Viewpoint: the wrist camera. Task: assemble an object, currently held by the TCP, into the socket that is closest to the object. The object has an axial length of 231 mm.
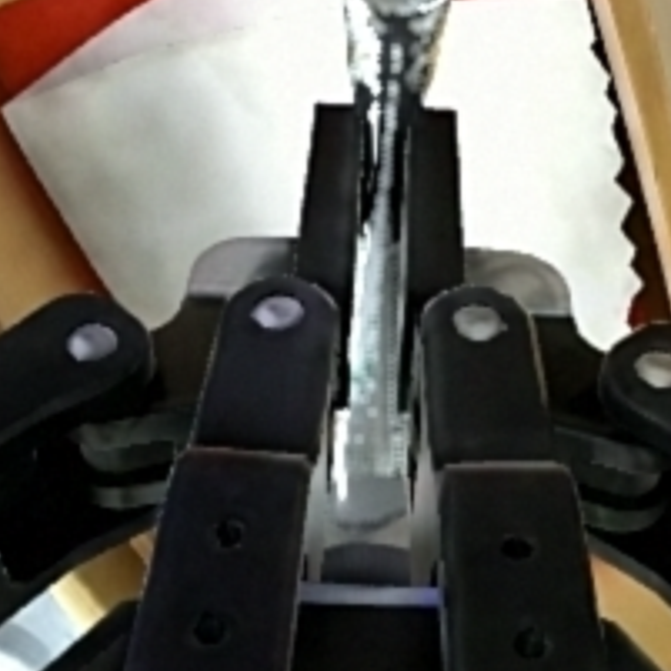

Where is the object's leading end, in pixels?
[358, 525]

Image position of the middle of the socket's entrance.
[374, 573]

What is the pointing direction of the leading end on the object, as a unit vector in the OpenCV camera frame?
[-0.07, 0.84, 0.55]

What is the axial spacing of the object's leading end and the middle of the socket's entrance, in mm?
12

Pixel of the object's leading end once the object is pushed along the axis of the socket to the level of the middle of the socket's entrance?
[356, 562]

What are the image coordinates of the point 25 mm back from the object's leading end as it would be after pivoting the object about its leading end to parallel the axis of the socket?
[364, 438]

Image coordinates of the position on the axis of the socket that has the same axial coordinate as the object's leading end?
[378, 536]

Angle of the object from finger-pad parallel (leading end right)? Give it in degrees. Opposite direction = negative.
0

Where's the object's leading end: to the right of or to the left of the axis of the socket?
left

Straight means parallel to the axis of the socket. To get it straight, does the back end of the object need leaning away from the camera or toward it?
Away from the camera

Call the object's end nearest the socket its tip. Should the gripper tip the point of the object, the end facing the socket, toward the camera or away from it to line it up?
Toward the camera

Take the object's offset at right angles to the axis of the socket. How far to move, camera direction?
3 mm toward the camera.

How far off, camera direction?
3 mm too far from the camera.

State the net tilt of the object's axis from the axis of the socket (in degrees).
5
